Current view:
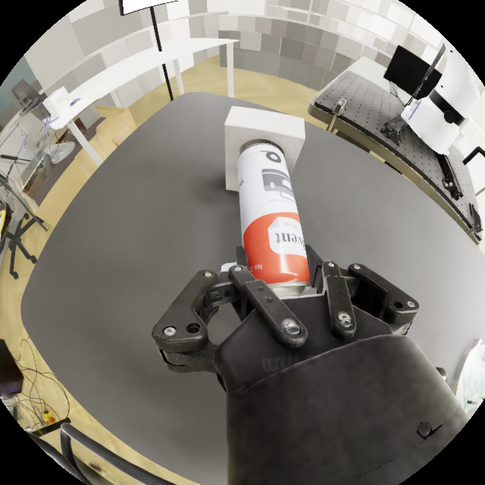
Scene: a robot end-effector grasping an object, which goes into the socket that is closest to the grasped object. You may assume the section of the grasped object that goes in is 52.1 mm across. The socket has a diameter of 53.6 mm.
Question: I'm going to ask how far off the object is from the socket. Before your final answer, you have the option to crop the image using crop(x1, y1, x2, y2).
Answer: crop(130, 110, 370, 350)
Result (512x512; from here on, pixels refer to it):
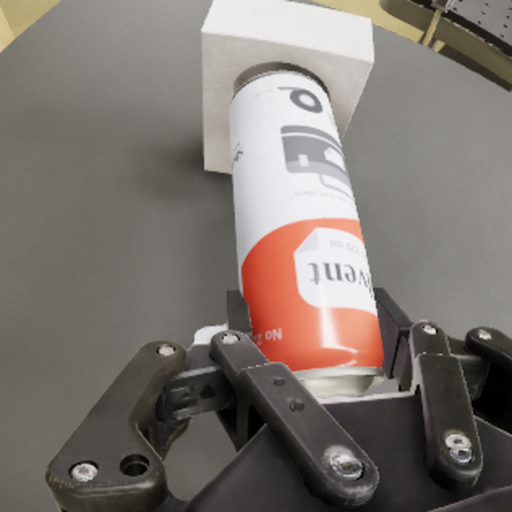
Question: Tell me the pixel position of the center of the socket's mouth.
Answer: (280, 99)
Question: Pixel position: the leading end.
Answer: (278, 107)
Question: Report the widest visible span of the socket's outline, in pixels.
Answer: 99
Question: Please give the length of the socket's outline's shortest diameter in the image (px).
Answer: 68
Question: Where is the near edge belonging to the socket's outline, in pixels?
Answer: (286, 62)
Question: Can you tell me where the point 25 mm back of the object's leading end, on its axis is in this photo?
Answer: (284, 141)
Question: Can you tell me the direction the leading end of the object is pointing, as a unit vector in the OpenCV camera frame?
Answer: [-0.06, -0.91, 0.40]
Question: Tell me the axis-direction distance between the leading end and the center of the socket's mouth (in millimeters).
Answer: 9.3
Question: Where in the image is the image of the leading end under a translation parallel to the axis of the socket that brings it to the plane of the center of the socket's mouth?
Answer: (280, 95)
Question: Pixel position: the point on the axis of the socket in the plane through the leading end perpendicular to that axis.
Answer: (278, 111)
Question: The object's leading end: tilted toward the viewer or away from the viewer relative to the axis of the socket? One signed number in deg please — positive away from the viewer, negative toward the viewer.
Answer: 4
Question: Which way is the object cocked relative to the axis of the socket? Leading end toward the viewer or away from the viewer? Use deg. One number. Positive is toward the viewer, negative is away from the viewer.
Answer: -4
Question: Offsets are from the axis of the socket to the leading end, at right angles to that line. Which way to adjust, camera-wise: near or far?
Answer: Far.
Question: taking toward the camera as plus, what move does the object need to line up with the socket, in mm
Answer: -2.7 mm
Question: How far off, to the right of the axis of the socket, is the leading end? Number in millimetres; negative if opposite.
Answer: -0.4
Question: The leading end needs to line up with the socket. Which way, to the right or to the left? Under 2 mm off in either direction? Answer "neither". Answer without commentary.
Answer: neither
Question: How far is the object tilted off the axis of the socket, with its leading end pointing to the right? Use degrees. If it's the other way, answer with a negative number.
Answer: -12
